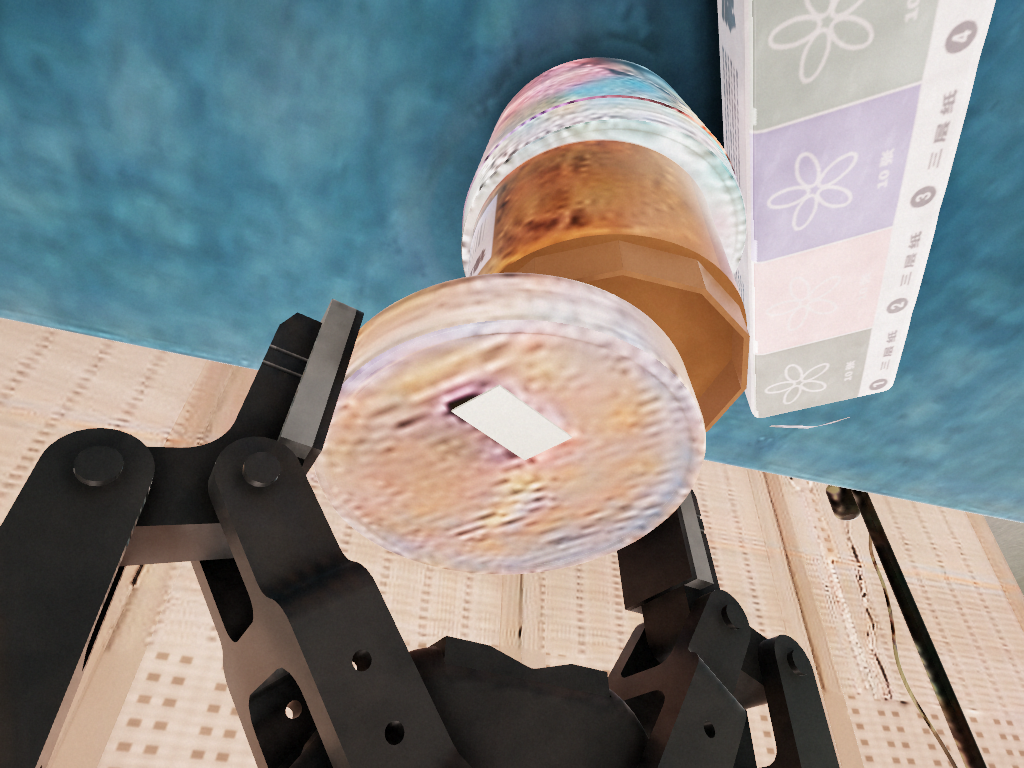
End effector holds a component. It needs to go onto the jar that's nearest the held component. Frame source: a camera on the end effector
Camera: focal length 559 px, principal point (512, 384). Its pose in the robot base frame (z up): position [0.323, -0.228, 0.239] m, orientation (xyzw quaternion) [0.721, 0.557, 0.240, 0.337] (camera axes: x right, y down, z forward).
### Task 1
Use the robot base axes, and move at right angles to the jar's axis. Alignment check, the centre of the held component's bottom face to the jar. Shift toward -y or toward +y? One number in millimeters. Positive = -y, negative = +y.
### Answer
-21.5
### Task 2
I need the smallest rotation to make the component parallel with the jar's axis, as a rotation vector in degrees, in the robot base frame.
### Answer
[5, 5, 0]
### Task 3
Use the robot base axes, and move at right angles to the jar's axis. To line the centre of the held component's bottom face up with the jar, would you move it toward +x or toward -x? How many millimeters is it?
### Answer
+x, 14.2 mm
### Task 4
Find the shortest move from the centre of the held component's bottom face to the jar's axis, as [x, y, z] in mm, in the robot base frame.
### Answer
[14.2, 21.5, 0.0]
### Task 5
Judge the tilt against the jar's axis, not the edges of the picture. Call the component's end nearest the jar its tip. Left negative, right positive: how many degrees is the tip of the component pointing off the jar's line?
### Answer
-4.2°
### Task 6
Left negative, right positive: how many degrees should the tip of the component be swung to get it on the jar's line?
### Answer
4.2°
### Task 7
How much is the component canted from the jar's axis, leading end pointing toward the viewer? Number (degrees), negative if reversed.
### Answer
-6.4
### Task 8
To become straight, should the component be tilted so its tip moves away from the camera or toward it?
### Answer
It should be tilted so its tip moves toward the camera.
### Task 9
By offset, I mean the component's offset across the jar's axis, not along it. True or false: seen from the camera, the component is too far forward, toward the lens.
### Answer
True
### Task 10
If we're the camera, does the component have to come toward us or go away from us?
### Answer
away from us
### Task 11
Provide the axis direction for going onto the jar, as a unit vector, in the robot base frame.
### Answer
[0.00, 0.00, -1.00]
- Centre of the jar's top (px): (602, 385)
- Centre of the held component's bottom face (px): (508, 426)
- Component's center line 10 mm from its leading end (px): (510, 459)
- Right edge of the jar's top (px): (749, 380)
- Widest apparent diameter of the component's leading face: 364 px
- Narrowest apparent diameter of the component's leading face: 256 px
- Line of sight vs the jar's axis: 49.3 degrees
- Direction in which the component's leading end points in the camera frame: [-0.04, -0.67, 0.74]
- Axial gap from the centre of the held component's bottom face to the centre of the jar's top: 20.6 mm
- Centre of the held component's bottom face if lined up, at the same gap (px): (608, 448)
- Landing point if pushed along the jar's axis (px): (511, 363)
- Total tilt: 7.7 degrees
